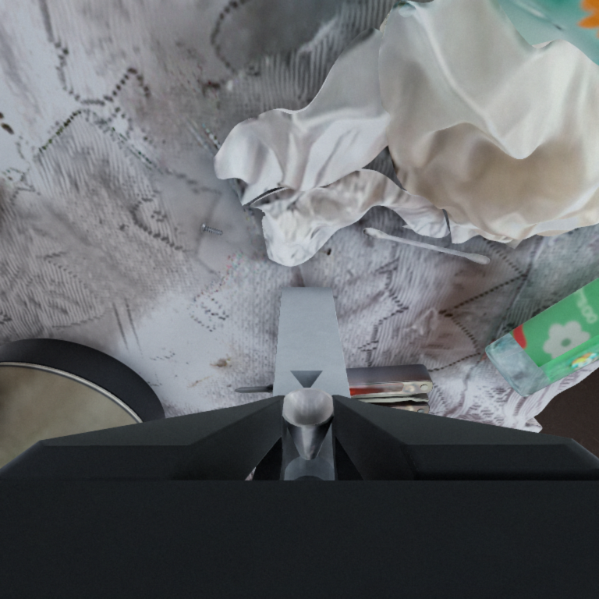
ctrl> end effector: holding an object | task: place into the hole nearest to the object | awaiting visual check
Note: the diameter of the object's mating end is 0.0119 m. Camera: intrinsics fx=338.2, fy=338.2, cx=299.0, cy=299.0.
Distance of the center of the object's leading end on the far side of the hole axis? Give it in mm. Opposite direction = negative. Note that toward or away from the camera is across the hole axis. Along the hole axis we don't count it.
5.4
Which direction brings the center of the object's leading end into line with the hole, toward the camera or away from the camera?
Toward
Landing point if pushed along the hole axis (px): (308, 462)
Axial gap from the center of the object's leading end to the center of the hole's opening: 4.6 mm
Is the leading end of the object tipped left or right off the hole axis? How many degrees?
Right, 0.8°
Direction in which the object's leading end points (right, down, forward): [0.01, 0.91, 0.43]
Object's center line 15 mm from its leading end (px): (308, 415)
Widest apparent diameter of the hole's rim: 54 px
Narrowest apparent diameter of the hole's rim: 52 px
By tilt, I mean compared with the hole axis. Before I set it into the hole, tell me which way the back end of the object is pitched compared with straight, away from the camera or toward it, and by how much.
Away from the camera by 5.7°
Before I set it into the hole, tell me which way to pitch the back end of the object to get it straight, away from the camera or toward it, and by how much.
Toward the camera by 5.7°
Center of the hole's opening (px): (309, 478)
